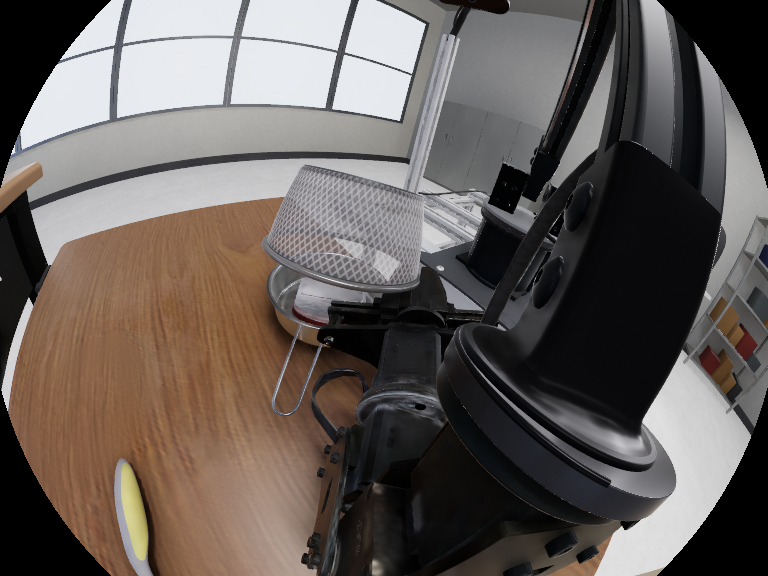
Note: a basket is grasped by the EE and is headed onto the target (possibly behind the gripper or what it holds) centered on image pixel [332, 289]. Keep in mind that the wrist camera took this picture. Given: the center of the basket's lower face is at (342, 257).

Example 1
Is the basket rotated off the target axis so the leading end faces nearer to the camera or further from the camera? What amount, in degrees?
nearer, 15°

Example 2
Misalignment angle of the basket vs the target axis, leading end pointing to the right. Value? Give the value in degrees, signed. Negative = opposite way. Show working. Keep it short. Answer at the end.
Leading end at (342, 257)
50 mm back along its center line: (362, 187)
If it were straight, that would be at (355, 189)
The difference has a component of 6.9 px to the right
At about 1.58 px/mm, that's 6.9 / 1.58 = 4.4 mm
Its back end leans asin(4.4 / 50) = 5° that way, so its leading end points to the left
Final answer: -5

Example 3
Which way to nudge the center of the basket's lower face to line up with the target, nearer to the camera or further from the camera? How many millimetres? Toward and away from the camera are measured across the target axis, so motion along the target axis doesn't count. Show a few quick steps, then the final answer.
Leading end at (342, 257), target at (332, 289)
Gap along the axis ≈ 32.2 mm
Pushed straight on, it lands at (337, 293)
Its miss has a component of 3.6 px nearer to the camera
Scale that way ≈ 0.81 px/mm
Offset = 3.6 / 0.81 = 4.4 mm
Final answer: further, 4.4 mm

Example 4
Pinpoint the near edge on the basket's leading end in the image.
(341, 289)

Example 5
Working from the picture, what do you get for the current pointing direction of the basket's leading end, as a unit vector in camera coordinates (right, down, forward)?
[-0.28, 0.90, 0.34]

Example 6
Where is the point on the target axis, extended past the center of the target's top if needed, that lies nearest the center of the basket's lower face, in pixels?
(337, 253)
